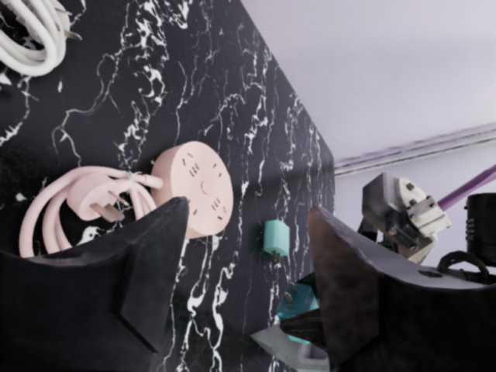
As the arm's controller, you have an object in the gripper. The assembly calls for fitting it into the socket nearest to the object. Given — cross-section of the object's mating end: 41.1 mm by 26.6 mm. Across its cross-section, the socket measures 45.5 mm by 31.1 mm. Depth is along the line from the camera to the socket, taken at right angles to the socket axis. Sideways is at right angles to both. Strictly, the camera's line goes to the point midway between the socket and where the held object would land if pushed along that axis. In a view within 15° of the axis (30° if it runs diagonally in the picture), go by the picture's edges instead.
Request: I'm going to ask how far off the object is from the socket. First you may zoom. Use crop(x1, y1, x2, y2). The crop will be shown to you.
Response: crop(250, 272, 350, 372)
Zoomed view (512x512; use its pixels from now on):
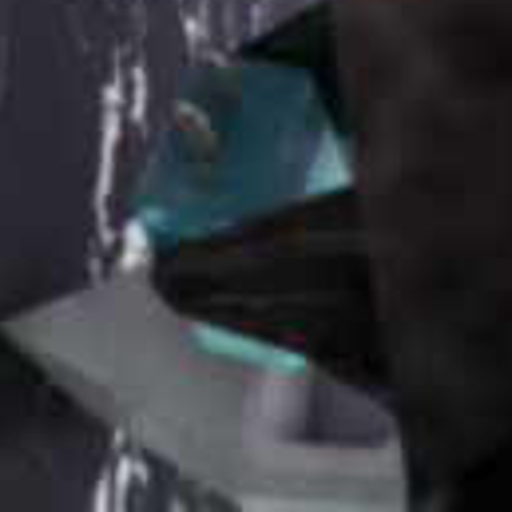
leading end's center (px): (282, 278)
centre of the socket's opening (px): (338, 336)
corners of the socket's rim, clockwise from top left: (285, 234), (416, 235), (398, 451), (257, 440)
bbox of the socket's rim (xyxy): [257, 234, 416, 451]
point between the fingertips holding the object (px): (185, 153)
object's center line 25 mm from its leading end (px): (249, 201)
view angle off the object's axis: 38°
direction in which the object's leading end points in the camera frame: [0.35, 0.82, 0.46]
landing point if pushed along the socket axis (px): (328, 335)
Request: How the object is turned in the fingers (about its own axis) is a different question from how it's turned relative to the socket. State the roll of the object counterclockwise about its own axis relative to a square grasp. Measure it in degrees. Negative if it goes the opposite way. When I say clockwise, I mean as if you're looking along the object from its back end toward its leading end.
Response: -10
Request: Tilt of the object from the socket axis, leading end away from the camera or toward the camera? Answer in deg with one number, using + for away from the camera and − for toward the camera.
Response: -2
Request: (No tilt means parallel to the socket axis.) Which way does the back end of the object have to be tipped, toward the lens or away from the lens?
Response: Toward the lens
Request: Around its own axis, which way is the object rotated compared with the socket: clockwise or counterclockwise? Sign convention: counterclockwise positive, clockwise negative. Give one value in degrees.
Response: -9
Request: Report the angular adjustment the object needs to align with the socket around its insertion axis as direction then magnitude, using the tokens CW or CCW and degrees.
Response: CCW 9
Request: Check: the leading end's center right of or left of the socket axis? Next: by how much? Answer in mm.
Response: left, 2 mm
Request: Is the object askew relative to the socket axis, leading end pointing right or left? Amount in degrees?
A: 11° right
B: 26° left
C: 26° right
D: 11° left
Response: D
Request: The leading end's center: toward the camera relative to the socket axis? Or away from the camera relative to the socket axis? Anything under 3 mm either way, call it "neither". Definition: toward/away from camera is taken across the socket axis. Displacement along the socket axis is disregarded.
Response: neither
